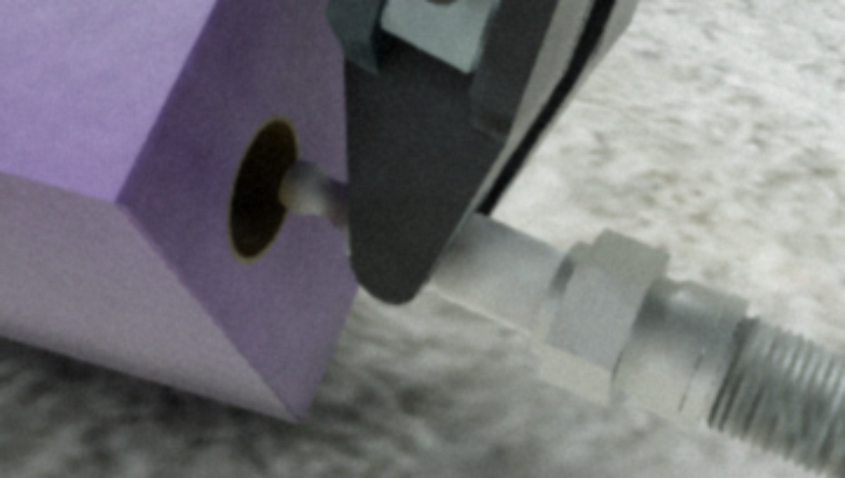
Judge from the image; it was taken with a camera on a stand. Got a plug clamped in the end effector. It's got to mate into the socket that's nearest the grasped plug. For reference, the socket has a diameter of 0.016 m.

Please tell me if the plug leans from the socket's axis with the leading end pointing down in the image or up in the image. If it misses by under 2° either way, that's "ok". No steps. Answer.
Up

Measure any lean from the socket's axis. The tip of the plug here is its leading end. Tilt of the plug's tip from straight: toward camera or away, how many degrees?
Away, 2.1°

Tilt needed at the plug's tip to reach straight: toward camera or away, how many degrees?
Toward, 2.1°

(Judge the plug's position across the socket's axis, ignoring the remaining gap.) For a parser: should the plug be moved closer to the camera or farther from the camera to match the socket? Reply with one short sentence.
It should be moved closer to the camera.

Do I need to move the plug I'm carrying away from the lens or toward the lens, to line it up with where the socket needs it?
I need to move it toward the lens.

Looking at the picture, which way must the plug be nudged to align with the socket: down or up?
Down

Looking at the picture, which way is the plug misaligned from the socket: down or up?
Up

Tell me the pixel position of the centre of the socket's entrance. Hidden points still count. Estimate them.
(264, 189)

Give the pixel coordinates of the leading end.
(292, 182)

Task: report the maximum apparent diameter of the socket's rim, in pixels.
143 px

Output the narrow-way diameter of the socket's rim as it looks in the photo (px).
57 px

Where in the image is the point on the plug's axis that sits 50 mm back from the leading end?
(688, 352)

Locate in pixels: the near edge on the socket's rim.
(235, 182)

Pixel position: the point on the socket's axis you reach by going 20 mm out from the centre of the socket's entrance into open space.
(431, 235)

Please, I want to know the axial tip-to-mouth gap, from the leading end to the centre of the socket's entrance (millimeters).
1.4 mm

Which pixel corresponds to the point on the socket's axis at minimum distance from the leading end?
(276, 193)

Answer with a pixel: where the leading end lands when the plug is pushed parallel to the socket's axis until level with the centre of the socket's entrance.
(280, 179)
